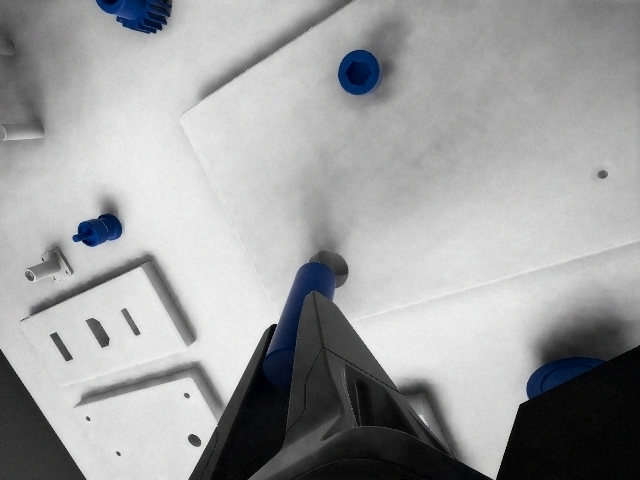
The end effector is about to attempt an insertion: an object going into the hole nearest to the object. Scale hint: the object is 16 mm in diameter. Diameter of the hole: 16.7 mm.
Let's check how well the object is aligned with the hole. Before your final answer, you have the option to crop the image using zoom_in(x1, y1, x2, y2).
zoom_in(170, 200, 360, 390)
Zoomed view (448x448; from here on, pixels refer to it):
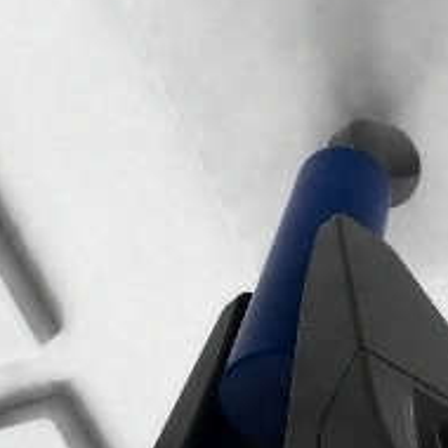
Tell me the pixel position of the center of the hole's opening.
(372, 164)
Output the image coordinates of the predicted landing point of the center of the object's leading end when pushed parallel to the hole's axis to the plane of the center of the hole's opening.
(355, 172)
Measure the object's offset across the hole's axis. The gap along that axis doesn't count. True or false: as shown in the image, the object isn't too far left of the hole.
False
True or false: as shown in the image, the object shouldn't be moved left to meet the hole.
True
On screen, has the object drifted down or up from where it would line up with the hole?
Down
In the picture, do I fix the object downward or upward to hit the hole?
Fix it upward in the picture.
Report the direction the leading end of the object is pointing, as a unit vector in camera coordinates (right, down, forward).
[0.14, -0.43, 0.89]
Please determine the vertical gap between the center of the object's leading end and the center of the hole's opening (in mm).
6.4 mm
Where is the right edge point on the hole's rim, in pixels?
(420, 170)
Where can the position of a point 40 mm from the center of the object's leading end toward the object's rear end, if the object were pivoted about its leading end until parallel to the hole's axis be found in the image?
(244, 314)
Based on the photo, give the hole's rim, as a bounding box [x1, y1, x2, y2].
[326, 118, 420, 209]
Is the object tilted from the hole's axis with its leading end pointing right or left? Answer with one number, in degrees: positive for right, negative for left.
-10
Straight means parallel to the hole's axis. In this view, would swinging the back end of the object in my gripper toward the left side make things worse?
No
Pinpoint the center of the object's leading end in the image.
(344, 187)
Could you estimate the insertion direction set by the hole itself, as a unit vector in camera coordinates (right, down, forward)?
[0.30, -0.31, 0.90]
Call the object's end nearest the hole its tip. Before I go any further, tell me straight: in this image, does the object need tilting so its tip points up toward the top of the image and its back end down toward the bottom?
No
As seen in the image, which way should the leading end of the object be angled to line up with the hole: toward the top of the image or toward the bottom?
bottom
